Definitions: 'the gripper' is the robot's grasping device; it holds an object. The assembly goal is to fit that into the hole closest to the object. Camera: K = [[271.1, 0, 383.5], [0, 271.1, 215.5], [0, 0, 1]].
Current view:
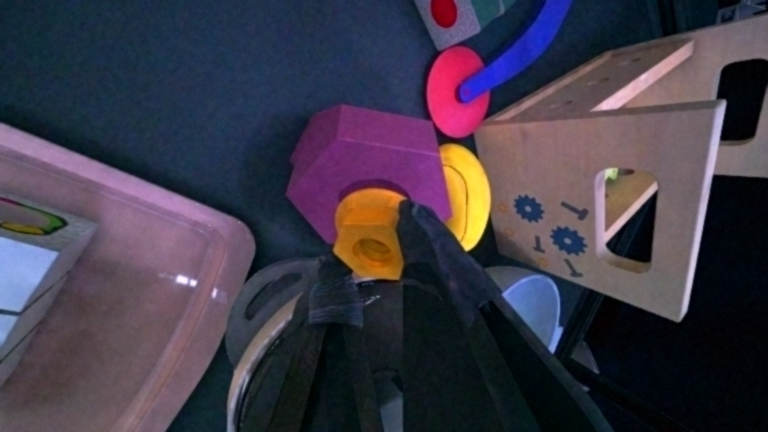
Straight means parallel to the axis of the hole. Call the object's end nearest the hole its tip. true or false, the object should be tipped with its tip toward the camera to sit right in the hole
true
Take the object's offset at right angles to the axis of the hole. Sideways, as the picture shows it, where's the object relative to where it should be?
Too far right
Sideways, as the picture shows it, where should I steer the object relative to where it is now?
Further left
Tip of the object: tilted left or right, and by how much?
Right by 15°
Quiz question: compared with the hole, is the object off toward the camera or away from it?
Toward it
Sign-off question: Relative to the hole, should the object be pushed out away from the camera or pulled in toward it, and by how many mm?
Out away from the camera, 19.3 mm
